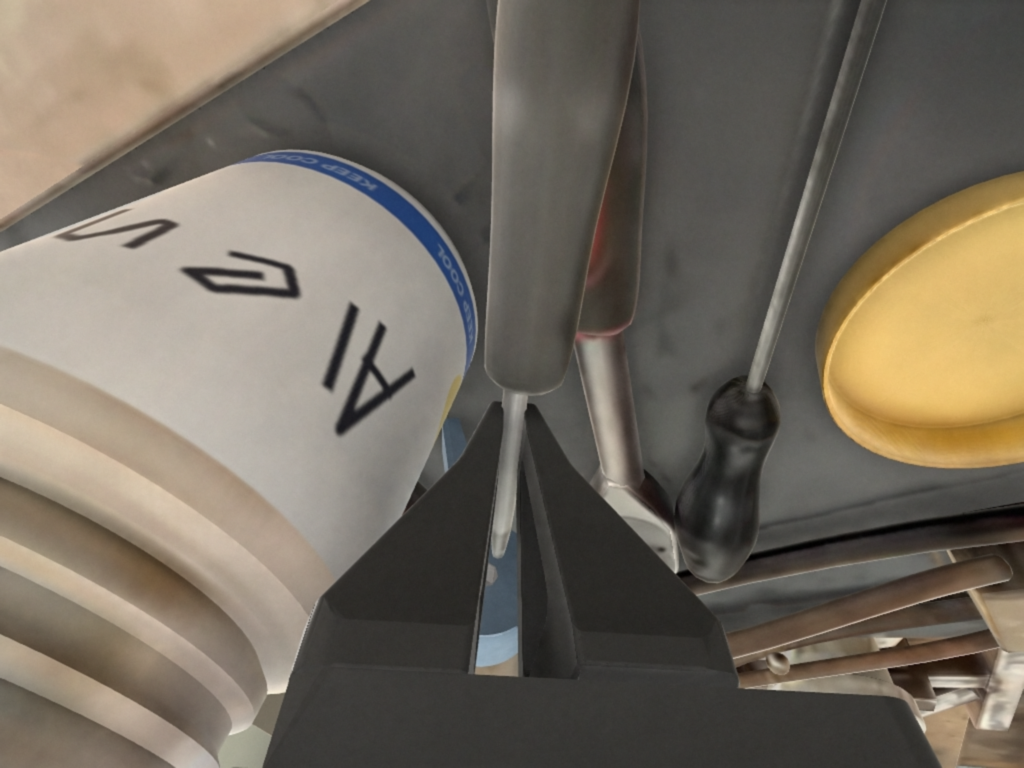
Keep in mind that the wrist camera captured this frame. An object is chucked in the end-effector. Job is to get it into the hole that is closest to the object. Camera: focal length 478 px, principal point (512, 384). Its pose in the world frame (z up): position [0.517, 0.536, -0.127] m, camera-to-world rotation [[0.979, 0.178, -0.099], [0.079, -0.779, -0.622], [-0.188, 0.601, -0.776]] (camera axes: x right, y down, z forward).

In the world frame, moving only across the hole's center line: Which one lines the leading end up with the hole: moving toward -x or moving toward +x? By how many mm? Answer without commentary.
3.4 mm -x
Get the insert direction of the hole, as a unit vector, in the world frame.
[0.00, -1.00, 0.00]
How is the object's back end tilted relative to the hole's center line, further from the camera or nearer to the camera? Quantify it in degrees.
8.2° further
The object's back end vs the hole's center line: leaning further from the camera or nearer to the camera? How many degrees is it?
8.2° further
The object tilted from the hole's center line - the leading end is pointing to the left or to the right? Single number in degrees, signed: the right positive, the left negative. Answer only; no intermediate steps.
-0.5
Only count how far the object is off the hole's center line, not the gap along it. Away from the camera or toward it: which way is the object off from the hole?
away
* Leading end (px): (497, 554)
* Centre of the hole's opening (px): (484, 574)
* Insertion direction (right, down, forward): [-0.08, 0.78, 0.62]
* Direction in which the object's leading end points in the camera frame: [-0.09, 0.86, 0.50]
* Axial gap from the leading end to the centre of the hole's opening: 9.1 mm
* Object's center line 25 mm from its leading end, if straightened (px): (503, 505)
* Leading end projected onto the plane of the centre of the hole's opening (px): (496, 570)
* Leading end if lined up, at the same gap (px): (485, 558)
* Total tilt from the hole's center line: 8.2°
